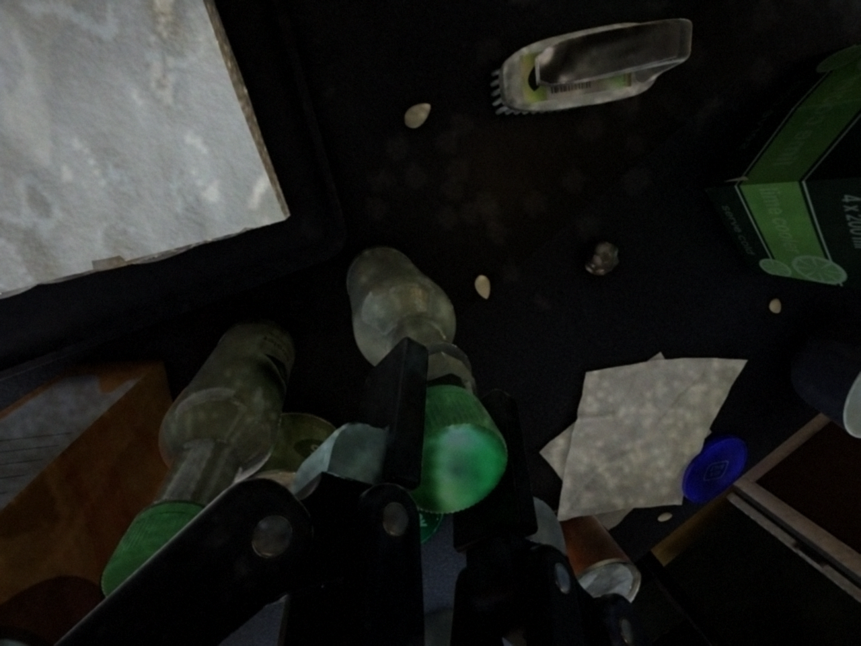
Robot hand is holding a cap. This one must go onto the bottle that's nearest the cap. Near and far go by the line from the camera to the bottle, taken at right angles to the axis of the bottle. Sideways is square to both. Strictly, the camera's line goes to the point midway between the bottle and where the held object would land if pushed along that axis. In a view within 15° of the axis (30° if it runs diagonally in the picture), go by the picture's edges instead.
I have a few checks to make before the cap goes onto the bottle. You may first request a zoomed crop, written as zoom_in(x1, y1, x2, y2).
zoom_in(290, 300, 510, 520)
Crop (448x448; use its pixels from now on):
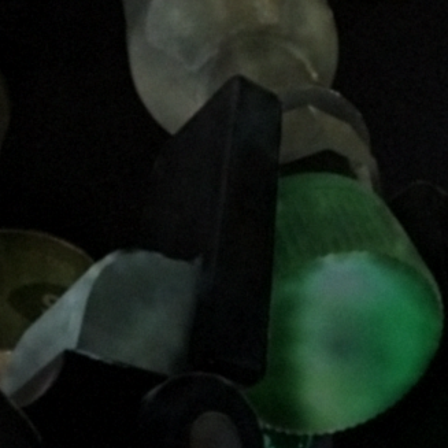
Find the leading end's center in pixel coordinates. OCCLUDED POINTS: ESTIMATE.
x=300, y=261
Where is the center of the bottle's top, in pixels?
x=317, y=204
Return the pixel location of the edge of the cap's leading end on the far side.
x=335, y=330
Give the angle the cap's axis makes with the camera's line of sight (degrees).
40°
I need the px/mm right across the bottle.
6.9
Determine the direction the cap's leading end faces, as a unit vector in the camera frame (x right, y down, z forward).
[-0.24, -0.35, 0.91]
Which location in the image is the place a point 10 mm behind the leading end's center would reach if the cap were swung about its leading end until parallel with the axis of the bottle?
x=323, y=312
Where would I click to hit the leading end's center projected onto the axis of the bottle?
x=347, y=259
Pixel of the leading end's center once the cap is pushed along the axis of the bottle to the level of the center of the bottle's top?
x=276, y=206
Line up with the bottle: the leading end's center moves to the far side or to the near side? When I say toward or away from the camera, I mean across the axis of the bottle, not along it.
Far side
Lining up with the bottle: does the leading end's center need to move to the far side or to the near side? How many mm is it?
Far side, 3.0 mm
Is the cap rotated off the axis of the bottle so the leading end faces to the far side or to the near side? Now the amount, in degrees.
Near side, 1°
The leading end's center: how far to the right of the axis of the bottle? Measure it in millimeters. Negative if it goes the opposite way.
-5.5
